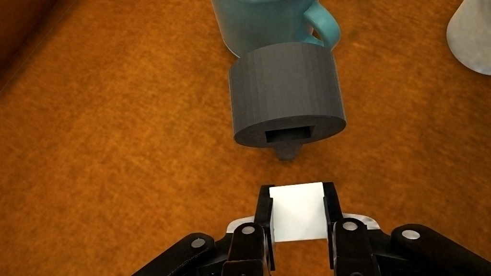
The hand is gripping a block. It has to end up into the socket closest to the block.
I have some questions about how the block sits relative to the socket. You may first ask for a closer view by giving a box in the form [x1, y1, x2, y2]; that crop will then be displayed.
[200, 96, 380, 276]
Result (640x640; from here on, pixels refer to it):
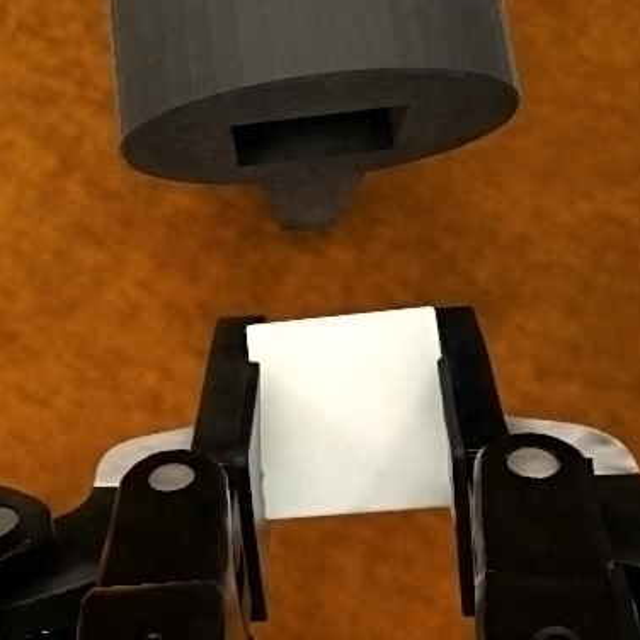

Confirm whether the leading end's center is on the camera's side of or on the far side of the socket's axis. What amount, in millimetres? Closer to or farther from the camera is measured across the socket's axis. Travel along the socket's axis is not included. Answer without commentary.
Camera's side, 3.7 mm

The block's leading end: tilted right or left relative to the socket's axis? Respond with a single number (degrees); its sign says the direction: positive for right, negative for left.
0.7

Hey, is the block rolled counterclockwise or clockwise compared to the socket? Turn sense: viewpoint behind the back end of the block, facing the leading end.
Counterclockwise

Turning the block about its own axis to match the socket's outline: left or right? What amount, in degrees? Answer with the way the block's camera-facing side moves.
Right, 5.3°

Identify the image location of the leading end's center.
(343, 324)

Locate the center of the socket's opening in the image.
(316, 138)

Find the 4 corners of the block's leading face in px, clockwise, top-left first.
(245, 325), (434, 305), (429, 323), (266, 340)

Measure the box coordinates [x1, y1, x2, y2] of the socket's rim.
[228, 104, 410, 167]

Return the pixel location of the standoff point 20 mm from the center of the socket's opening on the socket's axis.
(334, 271)

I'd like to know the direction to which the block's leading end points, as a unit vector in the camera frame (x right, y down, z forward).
[-0.08, -0.96, 0.26]

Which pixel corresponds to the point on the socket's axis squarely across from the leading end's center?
(342, 326)

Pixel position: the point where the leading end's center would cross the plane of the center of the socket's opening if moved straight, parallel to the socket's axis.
(317, 131)
